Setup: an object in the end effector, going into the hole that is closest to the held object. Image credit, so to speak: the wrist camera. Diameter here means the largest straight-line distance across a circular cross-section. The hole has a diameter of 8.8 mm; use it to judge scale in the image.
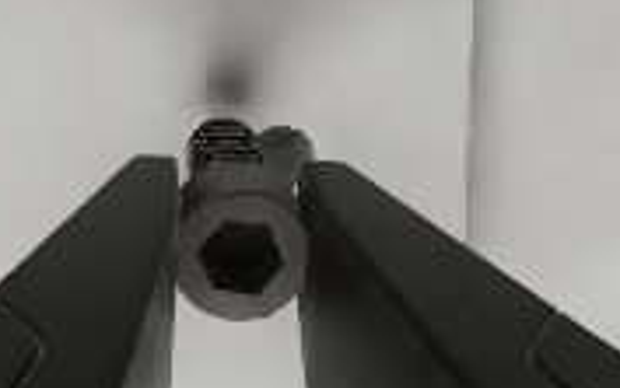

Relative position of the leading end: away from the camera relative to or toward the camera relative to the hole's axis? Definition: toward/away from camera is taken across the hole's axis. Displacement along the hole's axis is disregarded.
toward
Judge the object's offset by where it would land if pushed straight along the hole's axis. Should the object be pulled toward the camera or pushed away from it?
pushed
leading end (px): (222, 150)
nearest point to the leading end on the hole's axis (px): (285, 185)
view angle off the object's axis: 20°
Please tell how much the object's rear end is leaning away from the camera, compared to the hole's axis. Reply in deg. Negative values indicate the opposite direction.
-13
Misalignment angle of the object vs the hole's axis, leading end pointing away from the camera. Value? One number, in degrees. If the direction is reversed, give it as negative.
+13
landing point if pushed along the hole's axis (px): (218, 125)
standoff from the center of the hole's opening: 0.0055 m
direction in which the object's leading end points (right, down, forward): [-0.02, -0.22, 0.98]
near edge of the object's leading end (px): (214, 116)
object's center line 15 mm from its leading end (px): (231, 200)
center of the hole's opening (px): (278, 160)
